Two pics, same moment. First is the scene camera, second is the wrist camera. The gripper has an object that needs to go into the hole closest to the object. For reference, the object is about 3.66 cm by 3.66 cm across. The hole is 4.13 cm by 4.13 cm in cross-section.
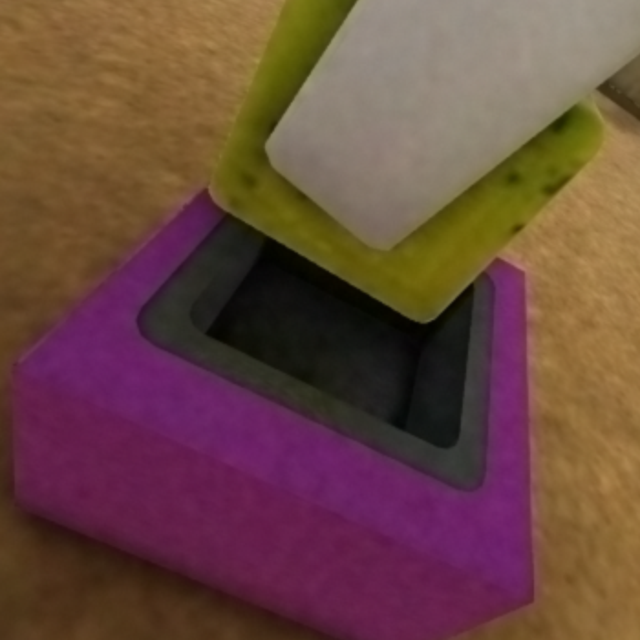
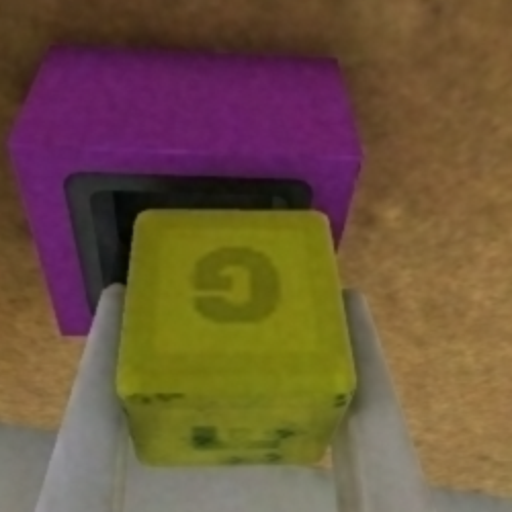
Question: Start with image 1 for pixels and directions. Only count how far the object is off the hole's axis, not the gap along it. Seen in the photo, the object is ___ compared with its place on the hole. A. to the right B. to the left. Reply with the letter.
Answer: B
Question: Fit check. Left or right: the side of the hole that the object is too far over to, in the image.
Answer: Left
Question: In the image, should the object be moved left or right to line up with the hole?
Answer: Right
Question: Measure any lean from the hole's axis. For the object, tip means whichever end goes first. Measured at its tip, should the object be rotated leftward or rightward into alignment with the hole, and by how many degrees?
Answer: Rightward, 5°
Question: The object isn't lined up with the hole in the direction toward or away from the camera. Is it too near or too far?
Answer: Too far
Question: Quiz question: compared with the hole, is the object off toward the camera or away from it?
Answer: Away from it
